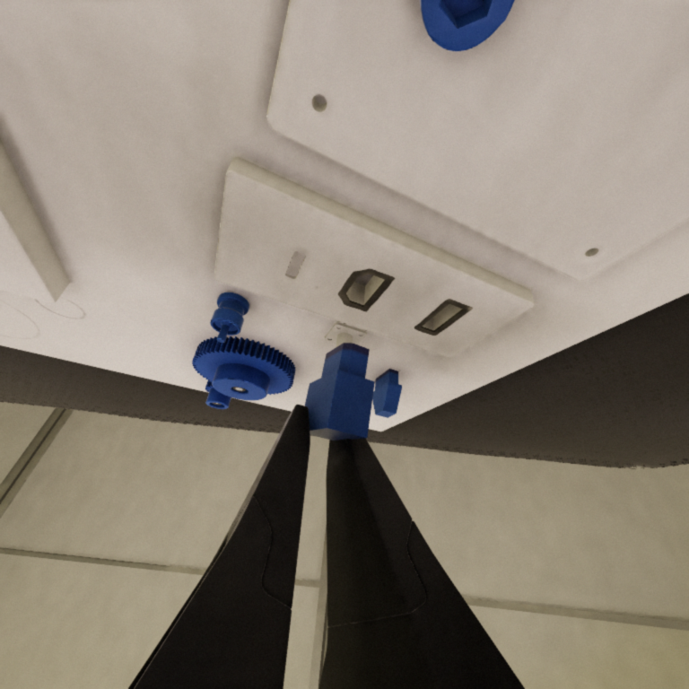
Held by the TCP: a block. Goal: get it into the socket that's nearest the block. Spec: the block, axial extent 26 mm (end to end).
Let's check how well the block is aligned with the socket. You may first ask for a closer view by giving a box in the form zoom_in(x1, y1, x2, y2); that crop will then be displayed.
zoom_in(200, 170, 540, 510)
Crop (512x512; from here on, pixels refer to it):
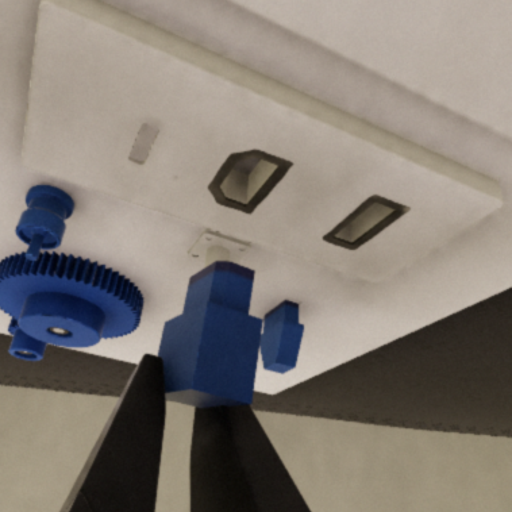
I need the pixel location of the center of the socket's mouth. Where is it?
(245, 181)
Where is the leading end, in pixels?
(218, 275)
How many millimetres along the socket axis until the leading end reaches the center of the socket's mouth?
32.1 mm
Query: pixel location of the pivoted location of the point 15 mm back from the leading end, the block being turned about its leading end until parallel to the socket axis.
(211, 341)
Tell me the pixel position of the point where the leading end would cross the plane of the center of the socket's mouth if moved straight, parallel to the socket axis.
(230, 163)
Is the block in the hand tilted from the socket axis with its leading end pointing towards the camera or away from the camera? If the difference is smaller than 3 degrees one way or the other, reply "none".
Towards
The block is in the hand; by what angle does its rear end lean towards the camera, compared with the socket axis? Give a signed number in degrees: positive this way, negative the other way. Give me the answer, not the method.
-8
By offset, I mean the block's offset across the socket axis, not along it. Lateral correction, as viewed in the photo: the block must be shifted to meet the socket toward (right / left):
Right
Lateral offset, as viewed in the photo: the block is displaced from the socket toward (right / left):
Left
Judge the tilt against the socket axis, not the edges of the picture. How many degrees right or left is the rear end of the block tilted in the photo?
4° left.
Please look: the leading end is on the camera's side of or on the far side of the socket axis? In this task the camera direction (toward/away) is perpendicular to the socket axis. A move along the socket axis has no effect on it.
Camera's side
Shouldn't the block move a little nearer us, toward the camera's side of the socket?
No
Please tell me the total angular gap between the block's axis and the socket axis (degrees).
9
